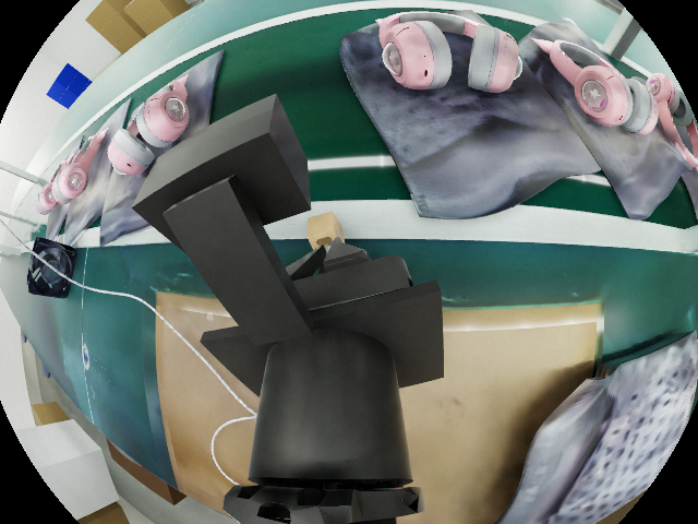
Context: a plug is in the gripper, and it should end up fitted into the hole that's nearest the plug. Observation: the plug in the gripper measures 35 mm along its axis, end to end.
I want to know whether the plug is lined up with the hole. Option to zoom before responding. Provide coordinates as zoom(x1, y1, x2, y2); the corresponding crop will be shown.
zoom(270, 180, 380, 290)
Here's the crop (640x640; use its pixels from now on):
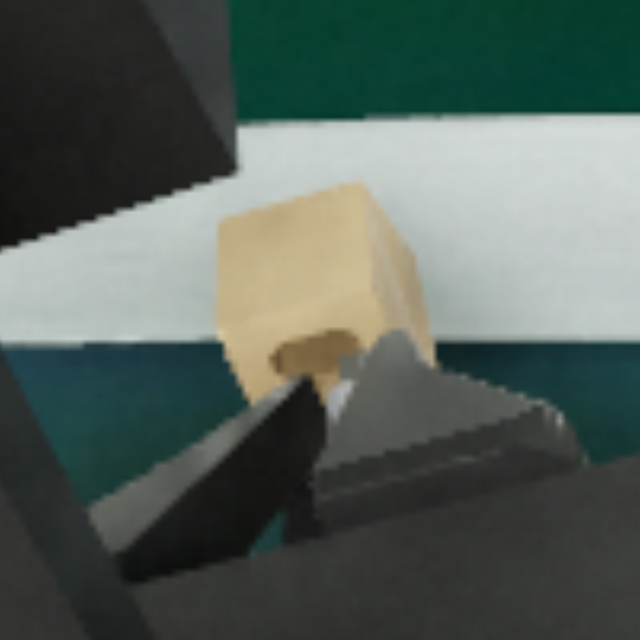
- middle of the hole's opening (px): (316, 355)
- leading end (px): (367, 356)
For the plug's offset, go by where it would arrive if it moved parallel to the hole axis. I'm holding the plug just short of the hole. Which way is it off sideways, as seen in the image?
Right.
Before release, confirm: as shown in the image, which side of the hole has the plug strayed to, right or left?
Right
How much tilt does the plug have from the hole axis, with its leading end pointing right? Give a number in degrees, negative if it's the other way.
0
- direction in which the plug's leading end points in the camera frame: [-0.11, -0.76, 0.64]
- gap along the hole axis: 4.5 mm
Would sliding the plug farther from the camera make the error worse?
No
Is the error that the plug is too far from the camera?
No
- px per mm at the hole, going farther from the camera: 5.5
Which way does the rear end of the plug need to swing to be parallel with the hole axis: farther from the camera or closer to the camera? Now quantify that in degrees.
5° closer
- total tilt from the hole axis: 5°
